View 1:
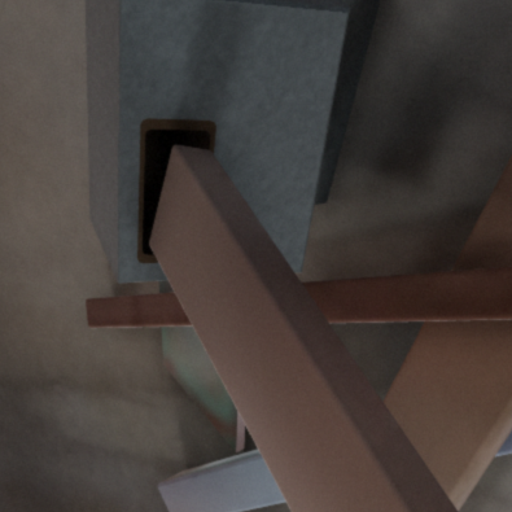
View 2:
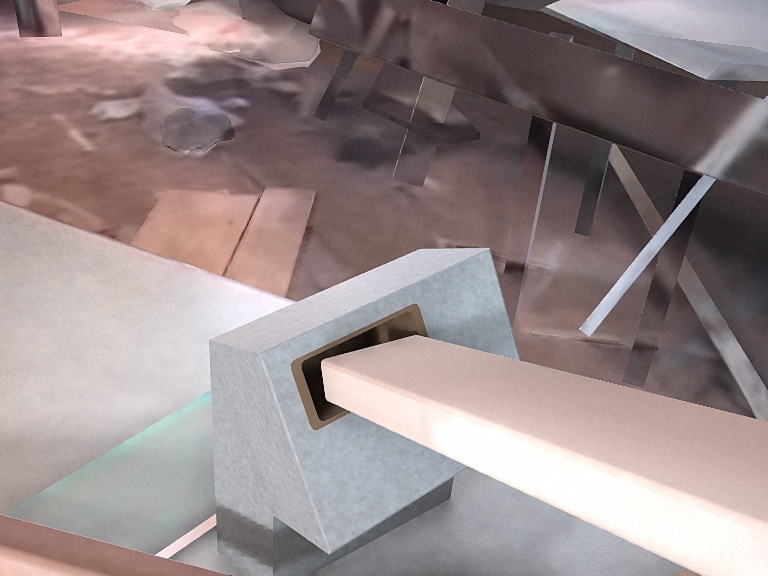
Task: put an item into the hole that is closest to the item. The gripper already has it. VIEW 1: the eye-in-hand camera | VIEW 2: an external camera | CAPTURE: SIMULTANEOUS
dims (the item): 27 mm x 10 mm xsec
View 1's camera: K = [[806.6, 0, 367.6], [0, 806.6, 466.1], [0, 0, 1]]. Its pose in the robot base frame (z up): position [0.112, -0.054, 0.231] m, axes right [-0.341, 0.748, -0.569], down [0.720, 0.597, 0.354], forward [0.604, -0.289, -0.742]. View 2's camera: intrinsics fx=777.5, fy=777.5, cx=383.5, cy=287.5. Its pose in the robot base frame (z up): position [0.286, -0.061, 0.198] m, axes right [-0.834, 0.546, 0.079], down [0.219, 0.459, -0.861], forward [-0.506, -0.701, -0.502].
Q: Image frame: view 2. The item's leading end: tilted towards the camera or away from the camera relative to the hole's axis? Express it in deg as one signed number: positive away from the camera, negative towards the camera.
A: 1

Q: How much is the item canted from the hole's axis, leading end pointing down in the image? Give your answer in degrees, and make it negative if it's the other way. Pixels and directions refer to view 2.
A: -3

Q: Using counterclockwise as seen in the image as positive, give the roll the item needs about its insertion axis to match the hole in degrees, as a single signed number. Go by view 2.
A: 10

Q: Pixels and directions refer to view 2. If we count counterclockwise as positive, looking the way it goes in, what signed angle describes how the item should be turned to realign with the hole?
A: 10°

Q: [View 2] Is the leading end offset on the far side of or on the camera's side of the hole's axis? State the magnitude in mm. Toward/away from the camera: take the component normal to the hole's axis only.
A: far side, 0.4 mm

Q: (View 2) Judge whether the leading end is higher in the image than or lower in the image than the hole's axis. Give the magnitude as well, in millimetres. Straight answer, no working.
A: lower, 0.2 mm

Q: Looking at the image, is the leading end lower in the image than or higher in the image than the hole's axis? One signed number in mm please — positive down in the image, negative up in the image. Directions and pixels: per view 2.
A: 0.2
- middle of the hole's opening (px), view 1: (175, 195)
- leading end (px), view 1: (179, 199)
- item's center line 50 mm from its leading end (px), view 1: (256, 327)
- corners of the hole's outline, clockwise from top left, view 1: (145, 129), (211, 130), (201, 252), (142, 255)
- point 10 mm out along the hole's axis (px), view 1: (187, 216)
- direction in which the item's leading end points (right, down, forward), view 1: [-0.45, -0.71, 0.54]
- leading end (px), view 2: (374, 367)
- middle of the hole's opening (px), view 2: (367, 364)
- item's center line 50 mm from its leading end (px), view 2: (510, 413)
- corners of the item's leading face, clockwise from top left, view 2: (320, 360), (419, 333), (424, 373), (326, 402)
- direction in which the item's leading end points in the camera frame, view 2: [-0.51, -0.08, 0.86]
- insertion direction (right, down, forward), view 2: [-0.53, -0.04, 0.85]
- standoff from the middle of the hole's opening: 2.6 mm
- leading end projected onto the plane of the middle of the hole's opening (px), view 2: (368, 365)
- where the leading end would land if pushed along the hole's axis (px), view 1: (176, 194)
